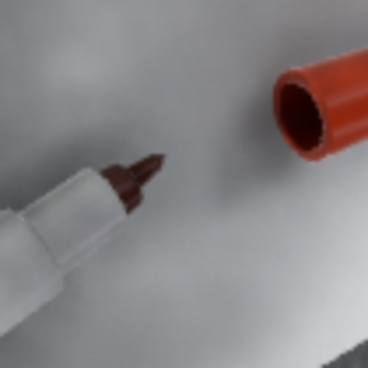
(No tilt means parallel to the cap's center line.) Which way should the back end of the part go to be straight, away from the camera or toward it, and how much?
Toward the camera, 5 degrees.

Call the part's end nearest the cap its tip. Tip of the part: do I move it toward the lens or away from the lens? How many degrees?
Away from the lens, 5°

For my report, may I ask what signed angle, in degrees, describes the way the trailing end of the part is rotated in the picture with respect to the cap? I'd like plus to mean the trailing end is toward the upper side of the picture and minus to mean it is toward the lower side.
-15°

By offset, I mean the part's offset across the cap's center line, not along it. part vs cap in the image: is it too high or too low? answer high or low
high
